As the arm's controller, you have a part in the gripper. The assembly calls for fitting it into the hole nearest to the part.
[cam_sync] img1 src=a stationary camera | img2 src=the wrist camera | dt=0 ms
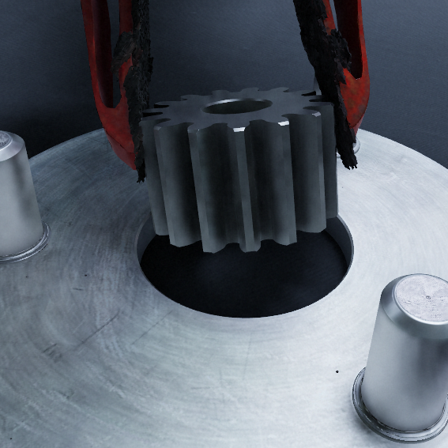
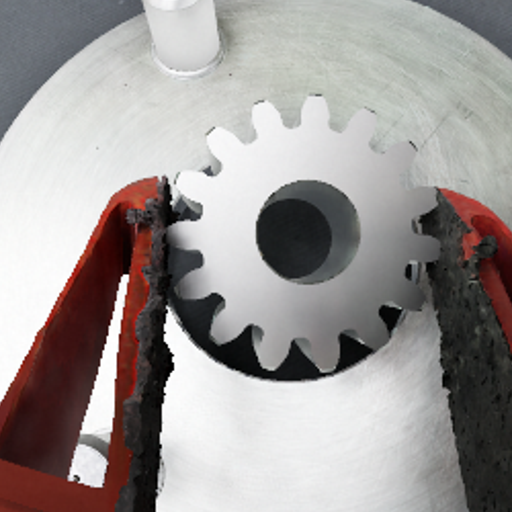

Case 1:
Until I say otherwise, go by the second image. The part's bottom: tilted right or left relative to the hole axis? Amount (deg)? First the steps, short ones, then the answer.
Bottom at (291, 238)
20 mm back along its center line: (304, 233)
If it were straight, that would be at (292, 201)
The difference has a component of 12.9 px right
At about 6.45 px/mm, that's 12.9 / 6.45 = 2.0 mm
Its top leans asin(2.0 / 20) = 6° that way, so its bottom points left
Final answer: Left, 6°

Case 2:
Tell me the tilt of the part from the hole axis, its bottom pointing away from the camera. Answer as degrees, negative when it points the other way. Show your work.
Bottom at (291, 238)
20 mm back along its center line: (304, 233)
If it were straight, that would be at (292, 201)
The difference has a component of 30.4 px closer to the camera
At about 6.03 px/mm, that's 30.4 / 6.03 = 5.0 mm
Its top leans asin(5.0 / 20) = 14° that way, so its bottom points farther from the camera
Final answer: 14
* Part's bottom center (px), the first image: (247, 213)
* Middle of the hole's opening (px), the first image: (246, 238)
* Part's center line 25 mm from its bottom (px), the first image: (236, 106)
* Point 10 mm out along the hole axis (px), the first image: (247, 204)
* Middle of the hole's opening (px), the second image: (290, 252)
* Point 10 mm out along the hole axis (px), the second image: (291, 237)
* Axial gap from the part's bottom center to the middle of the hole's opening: 7.7 mm
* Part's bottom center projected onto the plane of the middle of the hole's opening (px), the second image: (290, 250)
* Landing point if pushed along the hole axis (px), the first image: (246, 239)
